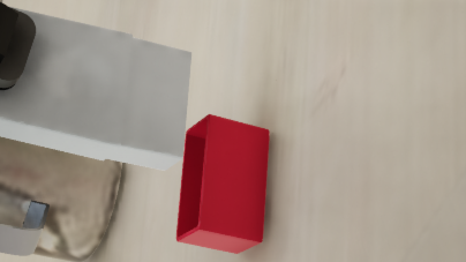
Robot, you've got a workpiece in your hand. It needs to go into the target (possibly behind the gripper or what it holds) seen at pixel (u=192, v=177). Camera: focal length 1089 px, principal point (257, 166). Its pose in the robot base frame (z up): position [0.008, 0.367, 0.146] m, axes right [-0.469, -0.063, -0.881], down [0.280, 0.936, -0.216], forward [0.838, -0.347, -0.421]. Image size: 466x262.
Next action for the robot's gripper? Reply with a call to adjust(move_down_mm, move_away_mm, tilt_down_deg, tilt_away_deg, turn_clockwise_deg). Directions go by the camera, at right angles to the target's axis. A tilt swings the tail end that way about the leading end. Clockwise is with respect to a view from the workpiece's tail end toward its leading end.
adjust(18.6, -2.0, -2, -1, -2)

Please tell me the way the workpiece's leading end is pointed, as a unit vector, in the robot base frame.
[-0.02, -0.02, -1.00]

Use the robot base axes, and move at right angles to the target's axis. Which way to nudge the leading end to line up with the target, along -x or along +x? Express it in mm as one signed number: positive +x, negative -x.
5

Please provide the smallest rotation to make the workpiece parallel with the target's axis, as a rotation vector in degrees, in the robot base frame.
[1, -1, 0]

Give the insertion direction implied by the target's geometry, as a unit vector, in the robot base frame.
[0.00, 0.00, -1.00]
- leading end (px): (177, 111)
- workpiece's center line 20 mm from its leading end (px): (115, 97)
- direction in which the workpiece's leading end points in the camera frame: [0.89, 0.19, 0.41]

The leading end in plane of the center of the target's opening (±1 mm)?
no
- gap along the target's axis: 9 mm
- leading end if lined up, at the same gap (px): (165, 171)
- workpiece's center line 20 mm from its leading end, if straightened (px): (116, 95)
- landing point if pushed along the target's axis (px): (204, 118)
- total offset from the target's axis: 19 mm
